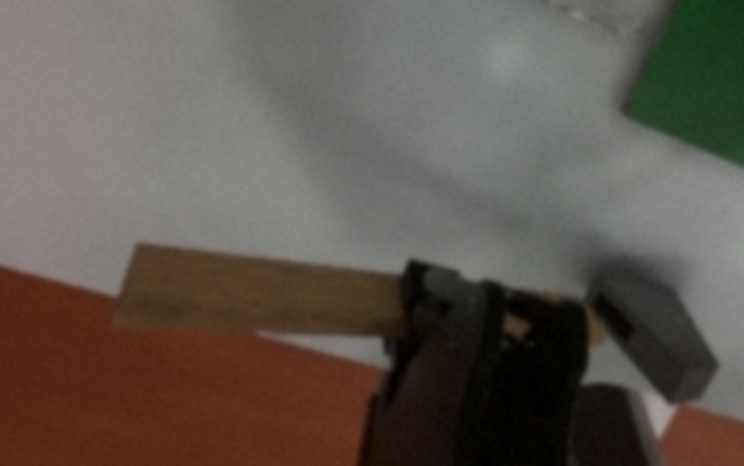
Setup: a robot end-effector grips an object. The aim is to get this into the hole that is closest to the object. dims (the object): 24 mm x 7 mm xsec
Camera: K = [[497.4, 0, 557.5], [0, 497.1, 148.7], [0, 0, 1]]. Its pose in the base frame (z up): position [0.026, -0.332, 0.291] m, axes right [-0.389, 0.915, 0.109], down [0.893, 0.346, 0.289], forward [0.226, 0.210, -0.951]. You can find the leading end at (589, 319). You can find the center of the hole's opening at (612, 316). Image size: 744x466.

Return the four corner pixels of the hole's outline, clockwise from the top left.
(599, 289), (635, 328), (626, 344), (591, 305)
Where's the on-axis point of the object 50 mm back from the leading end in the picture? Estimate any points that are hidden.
(487, 311)
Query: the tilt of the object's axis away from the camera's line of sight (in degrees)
45 deg
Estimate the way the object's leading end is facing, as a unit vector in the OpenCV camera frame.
[0.75, 0.27, 0.60]
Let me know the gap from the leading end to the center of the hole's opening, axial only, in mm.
22 mm
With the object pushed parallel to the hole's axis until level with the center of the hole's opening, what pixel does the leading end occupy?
(624, 317)
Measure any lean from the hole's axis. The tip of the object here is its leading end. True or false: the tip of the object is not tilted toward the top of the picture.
True
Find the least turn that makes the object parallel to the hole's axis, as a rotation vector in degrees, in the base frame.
[-3, 2, 4]
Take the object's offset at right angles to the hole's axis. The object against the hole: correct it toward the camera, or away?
away
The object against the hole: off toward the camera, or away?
toward the camera
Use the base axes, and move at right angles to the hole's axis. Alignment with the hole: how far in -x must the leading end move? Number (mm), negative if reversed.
-4
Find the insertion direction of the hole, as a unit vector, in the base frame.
[0.00, 0.88, -0.47]
